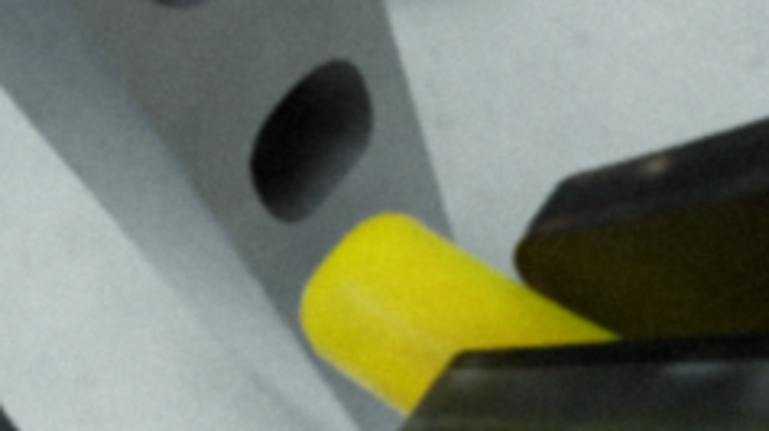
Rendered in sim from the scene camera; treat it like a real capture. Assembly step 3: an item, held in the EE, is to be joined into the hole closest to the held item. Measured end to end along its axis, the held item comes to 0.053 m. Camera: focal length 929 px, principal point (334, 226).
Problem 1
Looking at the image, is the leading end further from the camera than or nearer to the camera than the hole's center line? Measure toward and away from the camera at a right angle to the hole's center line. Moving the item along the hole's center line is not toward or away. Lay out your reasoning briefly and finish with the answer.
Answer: Leading end at (337, 269), hole at (315, 145)
Gap along the axis ≈ 10.6 mm
Pushed straight in, it lands at (242, 213)
Its miss has a component of 31.7 px nearer to the camera
Scale that way ≈ 6.74 px/mm
Offset = 31.7 / 6.74 = 4.7 mm
Answer: Nearer
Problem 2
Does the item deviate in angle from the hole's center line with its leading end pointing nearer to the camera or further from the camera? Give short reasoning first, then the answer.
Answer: If it were straight, the item would be seen about 61° from end-on
It's seen about 70° from end-on
Its rear end leans 70 - 61 = 9° further from the camera, so its leading end points nearer to the camera
Answer: Nearer
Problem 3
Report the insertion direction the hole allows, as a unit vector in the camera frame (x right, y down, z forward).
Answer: [-0.75, -0.42, 0.51]
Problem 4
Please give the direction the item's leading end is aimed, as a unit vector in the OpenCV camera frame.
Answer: [-0.79, -0.49, 0.36]
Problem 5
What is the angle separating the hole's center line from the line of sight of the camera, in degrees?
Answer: 56
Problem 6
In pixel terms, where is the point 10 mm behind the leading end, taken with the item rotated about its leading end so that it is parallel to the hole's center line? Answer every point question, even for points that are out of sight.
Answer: (440, 330)
